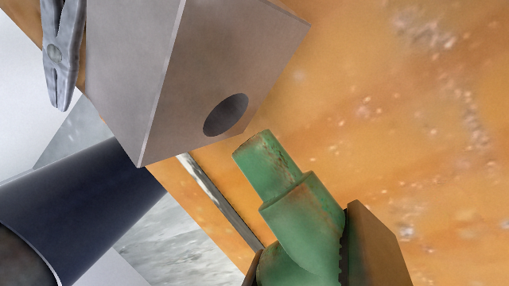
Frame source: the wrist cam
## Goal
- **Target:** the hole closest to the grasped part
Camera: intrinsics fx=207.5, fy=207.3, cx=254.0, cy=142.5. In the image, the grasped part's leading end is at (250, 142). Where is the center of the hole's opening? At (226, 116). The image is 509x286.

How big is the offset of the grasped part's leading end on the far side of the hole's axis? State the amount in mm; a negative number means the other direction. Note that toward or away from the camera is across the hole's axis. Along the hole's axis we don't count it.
6.6
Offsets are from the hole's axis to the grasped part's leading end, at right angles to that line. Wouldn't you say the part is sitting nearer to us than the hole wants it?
No
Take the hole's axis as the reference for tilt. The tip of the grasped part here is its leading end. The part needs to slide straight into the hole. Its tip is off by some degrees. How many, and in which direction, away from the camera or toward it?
6 degrees, toward the camera.
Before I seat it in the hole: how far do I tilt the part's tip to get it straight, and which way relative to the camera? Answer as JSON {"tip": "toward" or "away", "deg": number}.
{"tip": "away", "deg": 6}
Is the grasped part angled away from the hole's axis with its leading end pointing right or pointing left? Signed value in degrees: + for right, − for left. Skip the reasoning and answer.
6
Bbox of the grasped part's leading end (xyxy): [230, 127, 269, 156]
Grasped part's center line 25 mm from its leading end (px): (286, 191)
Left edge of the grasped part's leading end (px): (231, 156)
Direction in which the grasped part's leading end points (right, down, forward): [-0.59, -0.79, 0.16]
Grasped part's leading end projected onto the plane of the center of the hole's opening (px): (230, 121)
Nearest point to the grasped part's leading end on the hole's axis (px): (247, 138)
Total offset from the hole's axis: 6.6 mm
